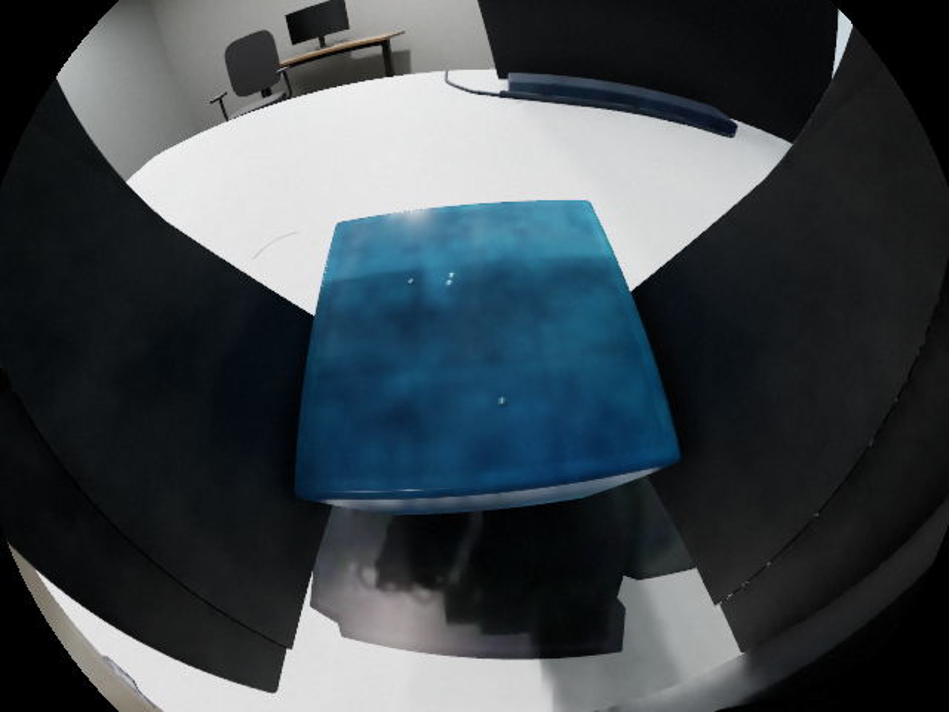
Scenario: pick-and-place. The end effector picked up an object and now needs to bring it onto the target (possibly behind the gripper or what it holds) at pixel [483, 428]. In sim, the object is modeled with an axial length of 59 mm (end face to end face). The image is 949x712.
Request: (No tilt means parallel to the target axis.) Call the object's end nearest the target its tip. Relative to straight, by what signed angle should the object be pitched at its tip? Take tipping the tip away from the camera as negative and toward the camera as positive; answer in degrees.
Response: +5.5°
